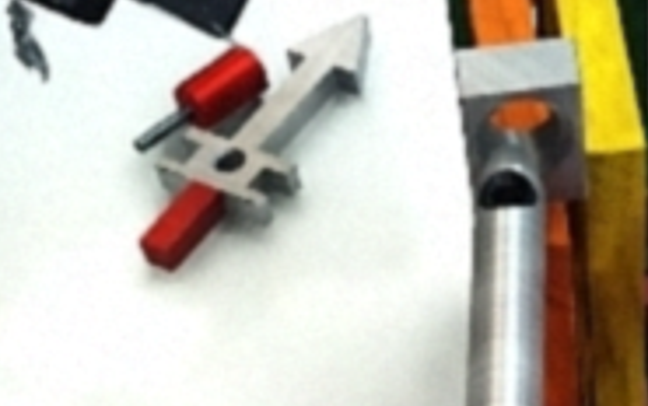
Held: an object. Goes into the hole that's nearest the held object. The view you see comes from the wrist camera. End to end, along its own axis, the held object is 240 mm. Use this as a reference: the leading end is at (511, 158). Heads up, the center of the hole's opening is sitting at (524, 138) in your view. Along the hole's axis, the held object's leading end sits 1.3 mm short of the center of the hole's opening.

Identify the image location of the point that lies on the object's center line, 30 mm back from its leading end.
(506, 345)
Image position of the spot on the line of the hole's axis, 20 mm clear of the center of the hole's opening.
(543, 261)
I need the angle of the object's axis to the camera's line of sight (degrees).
38°
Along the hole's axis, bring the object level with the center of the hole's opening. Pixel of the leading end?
(510, 151)
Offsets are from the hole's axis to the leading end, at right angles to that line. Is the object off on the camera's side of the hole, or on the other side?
the other side
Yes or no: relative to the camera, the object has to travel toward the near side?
Yes
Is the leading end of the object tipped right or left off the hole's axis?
Right
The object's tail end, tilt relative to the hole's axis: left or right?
Left
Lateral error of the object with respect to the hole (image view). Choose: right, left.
Left
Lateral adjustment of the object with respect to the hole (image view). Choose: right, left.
Right
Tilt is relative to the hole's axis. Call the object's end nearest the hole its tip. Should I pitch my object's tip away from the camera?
No.
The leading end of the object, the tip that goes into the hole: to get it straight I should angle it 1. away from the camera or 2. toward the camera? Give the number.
2
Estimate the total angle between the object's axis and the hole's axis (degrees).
7°
